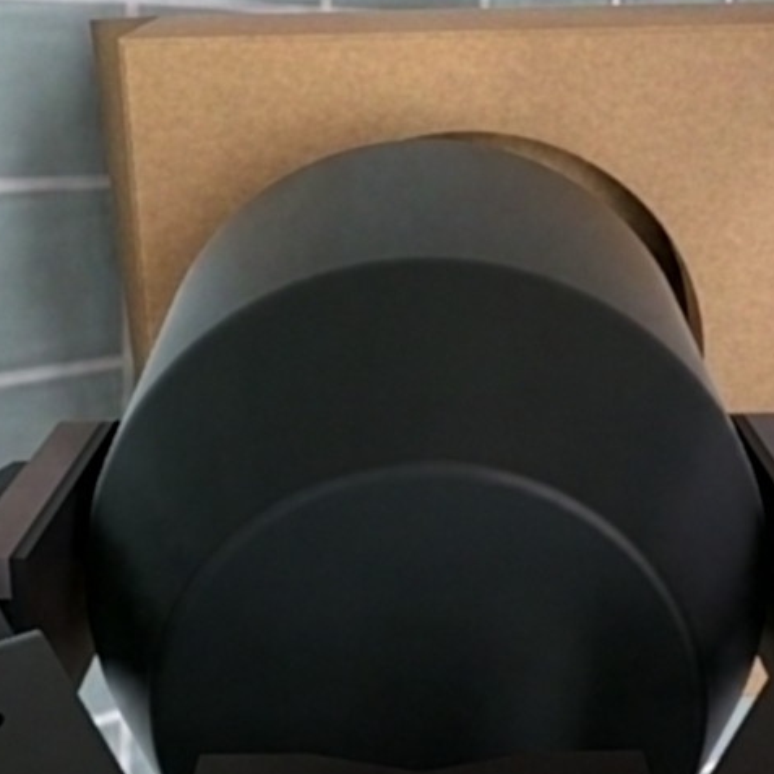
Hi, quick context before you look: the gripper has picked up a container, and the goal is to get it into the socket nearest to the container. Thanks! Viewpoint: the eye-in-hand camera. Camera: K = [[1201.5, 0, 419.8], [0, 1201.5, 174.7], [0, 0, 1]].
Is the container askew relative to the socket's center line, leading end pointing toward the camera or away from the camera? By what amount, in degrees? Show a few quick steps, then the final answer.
If it were straight, the container would be seen about 25° from end-on
It's seen about 23° from end-on
Its back end leans 25 - 23 = 2° toward the camera, so its leading end points away from the camera
Answer: Away, 2 degrees
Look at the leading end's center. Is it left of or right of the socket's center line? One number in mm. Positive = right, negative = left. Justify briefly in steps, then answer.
Leading end at (424, 402), socket at (466, 362)
Gap along the axis ≈ 25.3 mm
Pushed straight in, it lands at (423, 336)
Its miss has a component of 41.4 px left
Scale that way ≈ 6.1 px/mm
Offset = 41.4 / 6.1 = 6.8 mm
Answer: -6.8
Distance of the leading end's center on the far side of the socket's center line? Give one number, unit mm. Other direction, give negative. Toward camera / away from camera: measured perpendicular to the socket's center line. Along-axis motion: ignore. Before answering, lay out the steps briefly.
Leading end at (424, 402), socket at (466, 362)
Gap along the axis ≈ 25.3 mm
Pushed straight in, it lands at (423, 336)
Its miss has a component of 28.9 px toward the camera
Scale that way ≈ 5.7 px/mm
Offset = 28.9 / 5.7 = 5.1 mm
Answer: -5.1
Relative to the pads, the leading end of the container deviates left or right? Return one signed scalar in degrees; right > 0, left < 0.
0
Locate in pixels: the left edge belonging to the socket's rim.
(230, 376)
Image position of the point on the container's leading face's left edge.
(157, 417)
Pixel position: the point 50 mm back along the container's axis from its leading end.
(427, 598)
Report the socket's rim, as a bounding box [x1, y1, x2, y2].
[230, 131, 704, 573]
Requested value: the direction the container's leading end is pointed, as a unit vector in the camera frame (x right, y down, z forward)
[0.00, -0.22, 0.98]
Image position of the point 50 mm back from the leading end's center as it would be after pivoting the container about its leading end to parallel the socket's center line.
(427, 608)
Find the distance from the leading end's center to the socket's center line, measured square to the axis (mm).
8.5 mm
